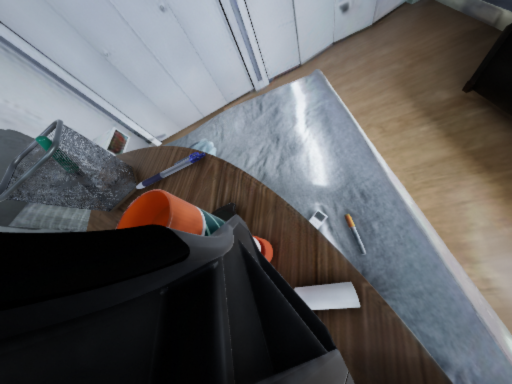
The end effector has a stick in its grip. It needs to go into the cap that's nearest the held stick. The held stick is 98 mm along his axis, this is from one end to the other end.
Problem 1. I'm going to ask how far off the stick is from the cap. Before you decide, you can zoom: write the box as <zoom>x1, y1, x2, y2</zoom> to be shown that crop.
<zoom>220, 200, 320, 300</zoom>
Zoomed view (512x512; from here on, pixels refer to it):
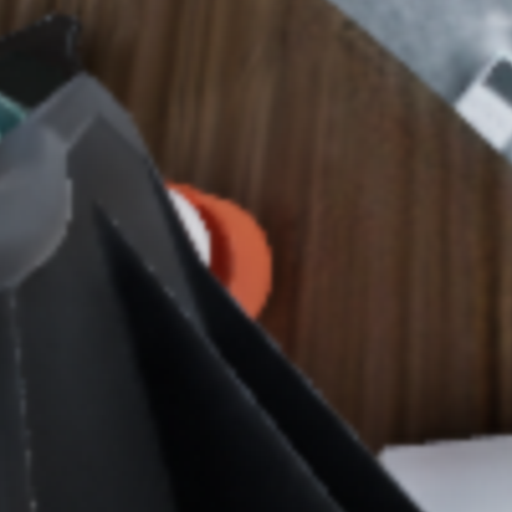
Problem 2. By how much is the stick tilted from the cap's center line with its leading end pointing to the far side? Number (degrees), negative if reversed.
1
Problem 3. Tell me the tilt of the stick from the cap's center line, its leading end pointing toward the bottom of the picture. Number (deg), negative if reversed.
3
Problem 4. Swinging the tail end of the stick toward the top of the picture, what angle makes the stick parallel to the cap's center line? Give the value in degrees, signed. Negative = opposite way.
-3
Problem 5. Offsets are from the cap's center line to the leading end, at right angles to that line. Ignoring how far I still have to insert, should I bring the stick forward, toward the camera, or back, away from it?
I should bring it forward.
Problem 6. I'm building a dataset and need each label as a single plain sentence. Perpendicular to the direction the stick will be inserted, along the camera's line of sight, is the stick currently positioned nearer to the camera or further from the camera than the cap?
It is positioned further from the camera.
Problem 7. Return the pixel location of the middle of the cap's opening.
(161, 262)
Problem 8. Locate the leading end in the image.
(144, 256)
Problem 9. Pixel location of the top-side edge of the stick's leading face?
(154, 186)
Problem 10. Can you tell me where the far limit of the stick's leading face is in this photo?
(84, 249)
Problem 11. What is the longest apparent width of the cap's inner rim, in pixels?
151
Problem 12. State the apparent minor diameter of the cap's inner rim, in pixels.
128
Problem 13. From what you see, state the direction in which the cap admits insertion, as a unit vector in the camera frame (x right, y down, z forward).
[0.36, 0.37, 0.86]
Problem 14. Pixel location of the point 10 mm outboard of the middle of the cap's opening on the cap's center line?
(138, 260)
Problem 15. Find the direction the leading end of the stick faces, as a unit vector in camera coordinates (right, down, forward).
[0.34, 0.41, 0.84]
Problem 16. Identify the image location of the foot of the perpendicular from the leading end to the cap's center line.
(158, 262)
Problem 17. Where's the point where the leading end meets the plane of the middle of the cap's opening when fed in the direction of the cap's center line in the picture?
(148, 257)
